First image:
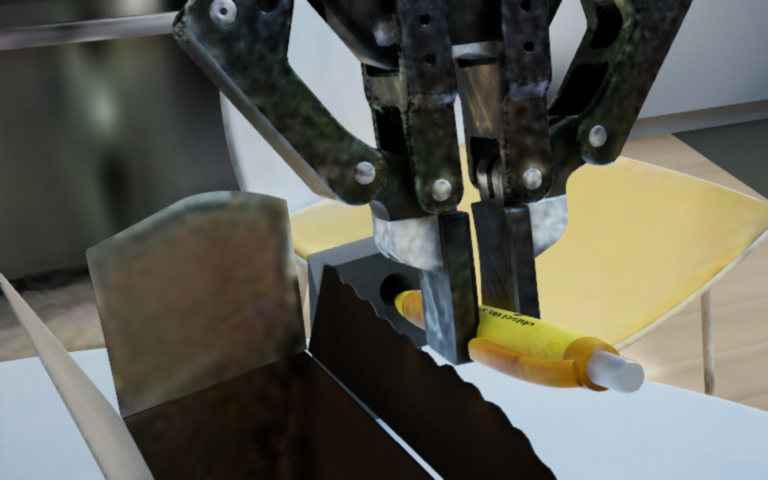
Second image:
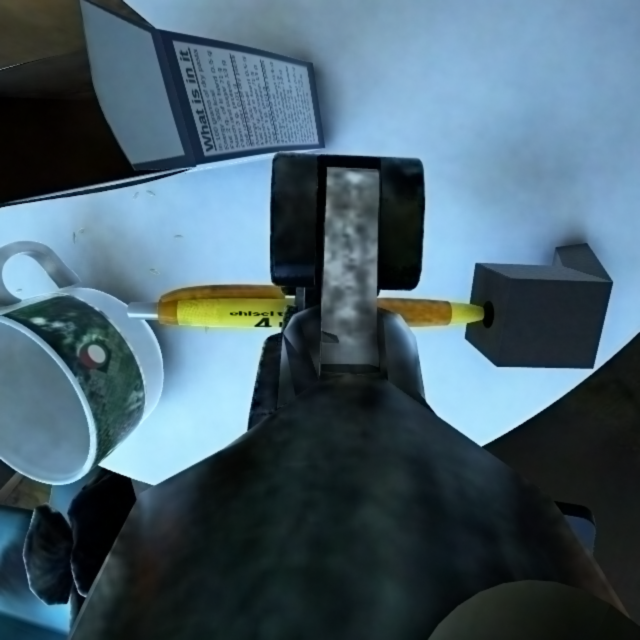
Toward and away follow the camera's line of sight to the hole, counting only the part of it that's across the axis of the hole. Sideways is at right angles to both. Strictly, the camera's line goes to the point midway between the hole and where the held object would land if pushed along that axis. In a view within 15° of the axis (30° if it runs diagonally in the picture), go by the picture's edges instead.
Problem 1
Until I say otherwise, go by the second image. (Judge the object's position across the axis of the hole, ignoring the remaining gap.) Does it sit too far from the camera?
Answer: Yes.

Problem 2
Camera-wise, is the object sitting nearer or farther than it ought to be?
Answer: farther

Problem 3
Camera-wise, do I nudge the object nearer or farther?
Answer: nearer
